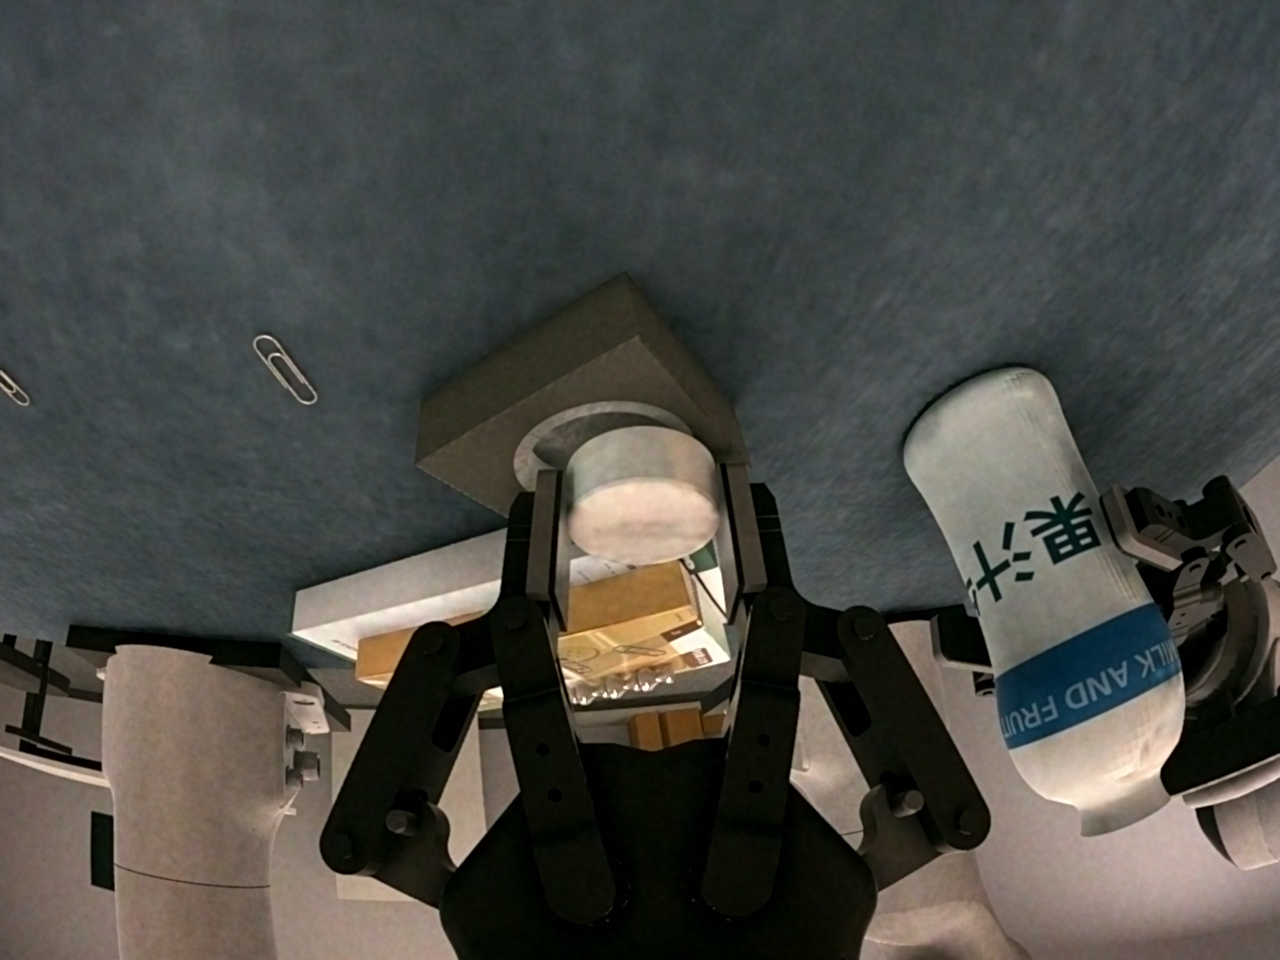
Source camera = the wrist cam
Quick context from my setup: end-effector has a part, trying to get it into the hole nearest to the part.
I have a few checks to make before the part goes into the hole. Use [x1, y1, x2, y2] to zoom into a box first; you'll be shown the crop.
[520, 240, 910, 630]
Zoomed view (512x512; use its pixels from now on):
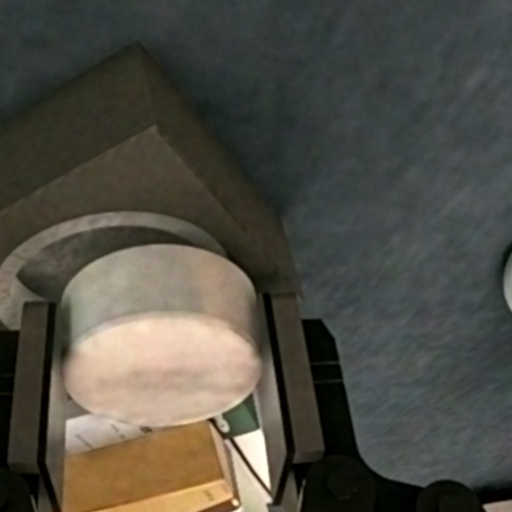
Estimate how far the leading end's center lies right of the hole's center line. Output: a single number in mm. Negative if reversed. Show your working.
Leading end at [158, 309], hole at [112, 291]
Gap along the axis ≈ 2.8 mm
Pushed straight in, it lands at [156, 298]
Its miss has a component of 42.9 px right
Scale that way ≈ 4.84 px/mm
Offset = 42.9 / 4.84 = 8.9 mm
Answer: 8.9
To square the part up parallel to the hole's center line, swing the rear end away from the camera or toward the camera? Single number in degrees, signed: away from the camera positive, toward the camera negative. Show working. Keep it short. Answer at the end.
If it were straight, the part would be seen about 57° from end-on
It's seen about 52° from end-on
Its rear end leans 57 - 52 = 5° toward the camera, so its leading end points away from the camera
Answer: 5
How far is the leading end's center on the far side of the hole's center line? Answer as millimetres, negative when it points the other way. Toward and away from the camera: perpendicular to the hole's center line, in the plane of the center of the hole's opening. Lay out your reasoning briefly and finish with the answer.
Leading end at [158, 309], hole at [112, 291]
Gap along the axis ≈ 2.8 mm
Pushed straight in, it lands at [156, 298]
Its miss has a component of 13.5 px away from the camera
Scale that way ≈ 2.76 px/mm
Offset = 13.5 / 2.76 = 4.9 mm
Answer: 4.9
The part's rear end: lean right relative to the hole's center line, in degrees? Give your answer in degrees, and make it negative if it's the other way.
-6
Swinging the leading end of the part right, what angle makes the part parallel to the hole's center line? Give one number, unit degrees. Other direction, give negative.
-6
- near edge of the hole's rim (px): [99, 227]
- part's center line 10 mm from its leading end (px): [160, 349]
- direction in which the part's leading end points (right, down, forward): [-0.04, -0.79, 0.61]
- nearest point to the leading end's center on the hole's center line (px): [113, 303]
